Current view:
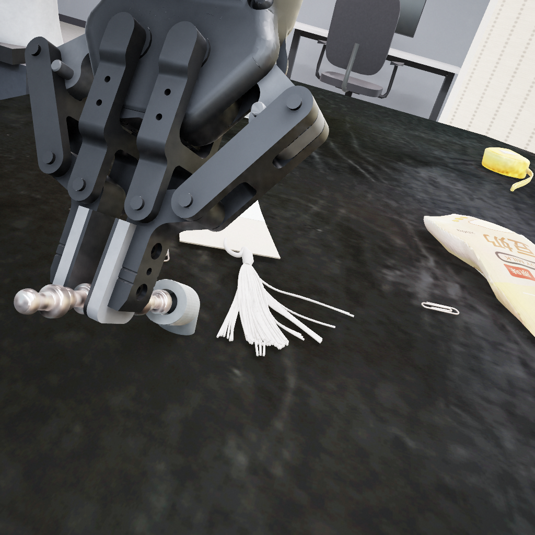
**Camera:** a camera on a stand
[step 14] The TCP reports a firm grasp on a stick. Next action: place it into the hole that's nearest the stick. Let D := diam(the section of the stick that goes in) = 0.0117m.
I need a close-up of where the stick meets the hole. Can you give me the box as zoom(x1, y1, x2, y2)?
zoom(100, 260, 200, 360)
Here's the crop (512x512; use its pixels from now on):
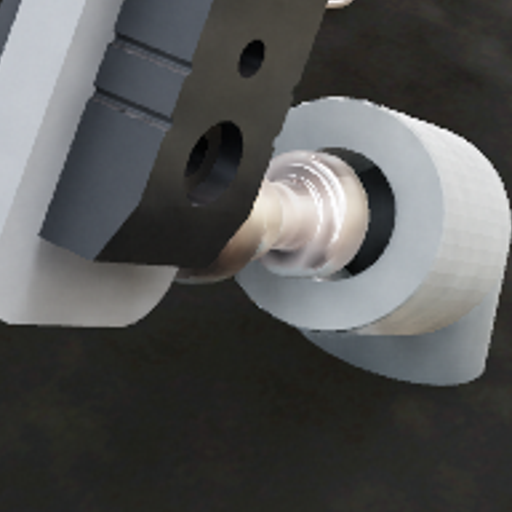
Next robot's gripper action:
Tilt the stick's tail end 6 deg toward the top of the picture and 15 deg nearer to the camera, pivoting on its leading end. Then slide it straight in.
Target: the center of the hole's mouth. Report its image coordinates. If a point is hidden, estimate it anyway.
(331, 214)
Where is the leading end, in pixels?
(321, 214)
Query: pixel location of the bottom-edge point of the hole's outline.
(317, 280)
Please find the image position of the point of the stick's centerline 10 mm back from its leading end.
(259, 215)
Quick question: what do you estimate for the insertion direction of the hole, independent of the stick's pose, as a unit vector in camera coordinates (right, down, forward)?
[0.08, 0.13, 0.99]
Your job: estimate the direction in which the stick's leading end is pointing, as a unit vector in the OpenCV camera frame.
[0.35, 0.06, 0.94]
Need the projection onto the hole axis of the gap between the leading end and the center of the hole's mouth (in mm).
2
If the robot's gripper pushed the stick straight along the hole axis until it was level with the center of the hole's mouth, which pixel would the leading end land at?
(328, 215)
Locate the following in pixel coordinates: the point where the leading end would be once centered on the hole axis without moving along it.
(324, 212)
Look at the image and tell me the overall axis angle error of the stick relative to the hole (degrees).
16
